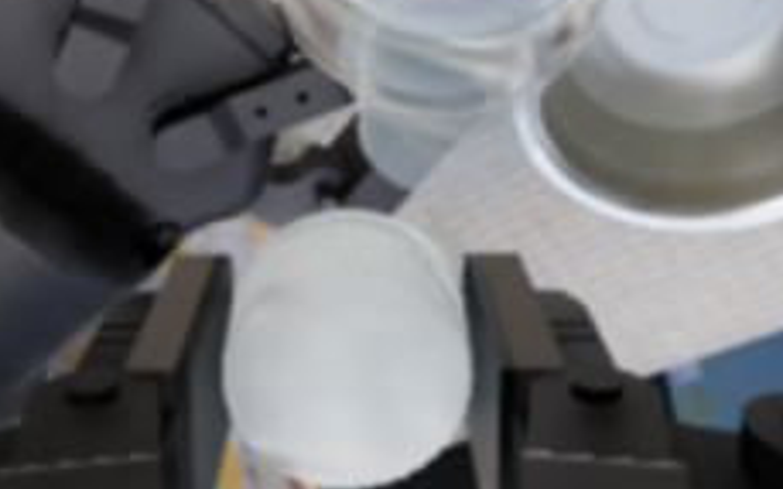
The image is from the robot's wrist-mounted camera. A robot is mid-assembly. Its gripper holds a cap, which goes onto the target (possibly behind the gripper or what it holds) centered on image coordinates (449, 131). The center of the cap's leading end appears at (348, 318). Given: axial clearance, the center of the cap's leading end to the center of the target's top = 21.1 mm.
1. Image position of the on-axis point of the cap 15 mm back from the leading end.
(345, 378)

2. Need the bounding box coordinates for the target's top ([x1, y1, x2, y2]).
[358, 60, 542, 196]

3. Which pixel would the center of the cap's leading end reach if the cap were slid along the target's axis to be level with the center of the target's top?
(352, 203)

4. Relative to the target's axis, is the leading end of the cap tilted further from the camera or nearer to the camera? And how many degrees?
Further, 22°

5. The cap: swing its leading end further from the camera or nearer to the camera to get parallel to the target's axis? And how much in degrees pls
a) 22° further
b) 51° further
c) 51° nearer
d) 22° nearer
d

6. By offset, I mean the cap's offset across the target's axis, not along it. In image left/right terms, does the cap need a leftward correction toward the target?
No

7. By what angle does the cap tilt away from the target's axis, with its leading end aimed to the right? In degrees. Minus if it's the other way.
-1

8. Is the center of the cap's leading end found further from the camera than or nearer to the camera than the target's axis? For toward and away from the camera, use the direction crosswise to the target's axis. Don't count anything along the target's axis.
Further

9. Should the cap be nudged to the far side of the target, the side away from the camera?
No
